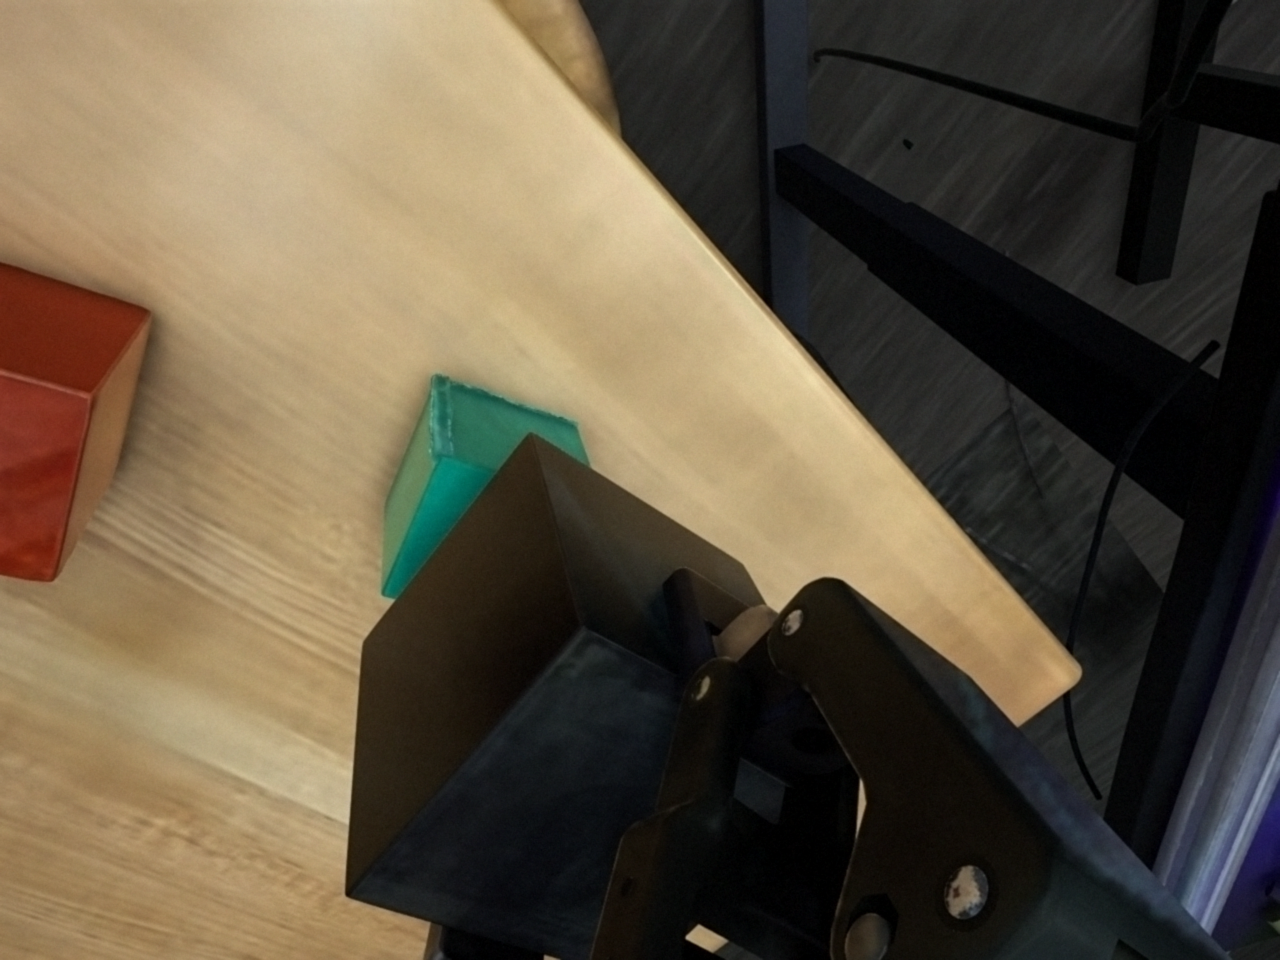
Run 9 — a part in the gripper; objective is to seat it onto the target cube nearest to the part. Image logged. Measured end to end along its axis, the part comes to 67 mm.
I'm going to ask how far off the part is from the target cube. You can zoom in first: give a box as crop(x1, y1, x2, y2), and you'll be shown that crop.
crop(220, 200, 860, 840)
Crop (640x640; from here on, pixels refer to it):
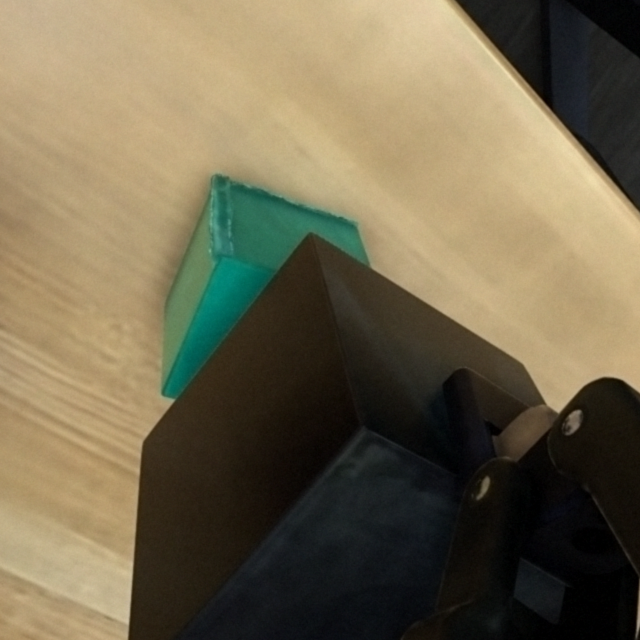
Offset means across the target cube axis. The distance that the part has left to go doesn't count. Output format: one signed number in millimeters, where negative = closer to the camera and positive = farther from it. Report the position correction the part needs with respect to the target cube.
-4.0
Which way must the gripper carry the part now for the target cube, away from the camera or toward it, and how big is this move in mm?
Toward the camera, 4.0 mm.
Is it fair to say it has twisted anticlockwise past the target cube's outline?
No
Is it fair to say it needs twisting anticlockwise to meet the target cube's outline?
Yes
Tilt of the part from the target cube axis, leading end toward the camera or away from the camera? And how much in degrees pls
1° away
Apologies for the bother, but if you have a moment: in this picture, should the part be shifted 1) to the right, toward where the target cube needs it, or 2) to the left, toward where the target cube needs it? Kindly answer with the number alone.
2
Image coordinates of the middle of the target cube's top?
(270, 350)
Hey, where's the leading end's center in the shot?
(339, 401)
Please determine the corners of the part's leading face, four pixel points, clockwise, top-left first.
(309, 228), (525, 362), (362, 539), (140, 442)
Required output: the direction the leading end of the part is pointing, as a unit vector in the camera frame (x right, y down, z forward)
[-0.22, -0.48, 0.85]
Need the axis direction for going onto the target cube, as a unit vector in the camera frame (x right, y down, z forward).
[-0.22, -0.50, 0.84]
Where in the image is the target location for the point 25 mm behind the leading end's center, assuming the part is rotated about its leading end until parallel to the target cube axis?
(356, 472)
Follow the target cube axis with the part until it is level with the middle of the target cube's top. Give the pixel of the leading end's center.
(327, 351)
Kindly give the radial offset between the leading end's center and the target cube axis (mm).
14.6
